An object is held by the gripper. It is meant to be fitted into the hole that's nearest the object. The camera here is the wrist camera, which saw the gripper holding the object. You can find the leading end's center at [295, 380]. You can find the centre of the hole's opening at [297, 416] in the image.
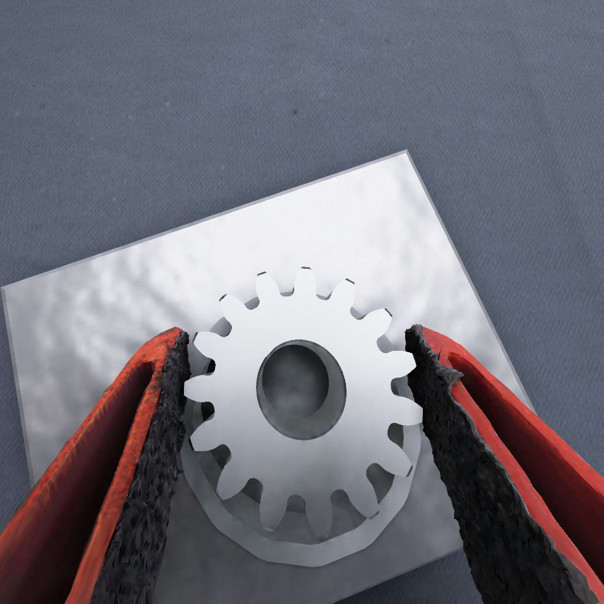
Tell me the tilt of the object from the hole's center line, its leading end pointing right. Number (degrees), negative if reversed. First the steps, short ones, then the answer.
Leading end at [295, 380]
20 mm back along its center line: [299, 385]
If it were straight, that would be at [303, 397]
The difference has a component of 3.5 px left
At about 5.38 px/mm, that's 3.5 / 5.38 = 0.7 mm
Its tail end leans asin(0.7 / 20) = 2° that way, so its leading end points right
Answer: 2
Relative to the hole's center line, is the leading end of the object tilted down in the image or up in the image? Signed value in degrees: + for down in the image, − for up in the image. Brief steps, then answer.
Leading end at [295, 380]
20 mm back along its center line: [299, 385]
If it were straight, that would be at [303, 397]
The difference has a component of 11.4 px up in the image
At about 5.97 px/mm, that's 11.4 / 5.97 = 1.9 mm
Its tail end leans asin(1.9 / 20) = 5° that way, so its leading end points down in the image
Answer: 5
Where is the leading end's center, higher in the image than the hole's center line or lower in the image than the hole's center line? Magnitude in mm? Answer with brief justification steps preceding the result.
Leading end at [295, 380], hole at [297, 416]
Gap along the axis ≈ 3.0 mm
Pushed straight in, it lands at [294, 378]
Its miss has a component of 38.4 px up in the image
Scale that way ≈ 4.8 px/mm
Offset = 38.4 / 4.8 = 8.0 mm
Answer: higher, 8.0 mm
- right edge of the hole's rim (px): [403, 417]
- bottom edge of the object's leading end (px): [299, 493]
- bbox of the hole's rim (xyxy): [192, 307, 402, 543]
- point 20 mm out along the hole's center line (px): [305, 442]
